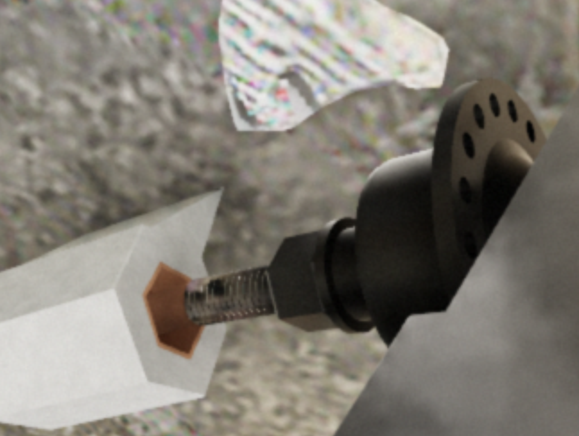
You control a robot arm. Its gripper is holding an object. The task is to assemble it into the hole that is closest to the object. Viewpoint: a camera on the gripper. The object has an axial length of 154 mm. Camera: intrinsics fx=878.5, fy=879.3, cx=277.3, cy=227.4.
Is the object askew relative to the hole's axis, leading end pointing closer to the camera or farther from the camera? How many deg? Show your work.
If it were straight, the object would be seen about 56° from end-on
It's seen about 49° from end-on
Its tail end leans 56 - 49 = 7° closer to the camera, so its leading end points farther from the camera
Answer: farther, 7°
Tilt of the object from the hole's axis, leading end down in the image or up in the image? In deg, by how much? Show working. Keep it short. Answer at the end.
Leading end at (195, 302)
30 mm back along its center line: (355, 274)
If it were straight, that would be at (362, 256)
The difference has a component of 15.1 px down in the image
At about 7.02 px/mm, that's 15.1 / 7.02 = 2.2 mm
Its tail end leans asin(2.2 / 30) = 4° that way, so its leading end points up in the image
Answer: up, 4°
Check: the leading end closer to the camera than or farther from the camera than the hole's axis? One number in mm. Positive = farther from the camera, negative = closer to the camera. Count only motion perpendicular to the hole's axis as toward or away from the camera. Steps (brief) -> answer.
Leading end at (195, 302), hole at (175, 310)
Gap along the axis ≈ 6.4 mm
Pushed straight in, it lands at (164, 311)
Its miss has a component of 11.0 px closer to the camera
Scale that way ≈ 3.55 px/mm
Offset = 11.0 / 3.55 = 3.1 mm
Answer: -3.1
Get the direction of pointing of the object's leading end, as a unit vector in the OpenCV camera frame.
[-0.80, 0.18, 0.57]
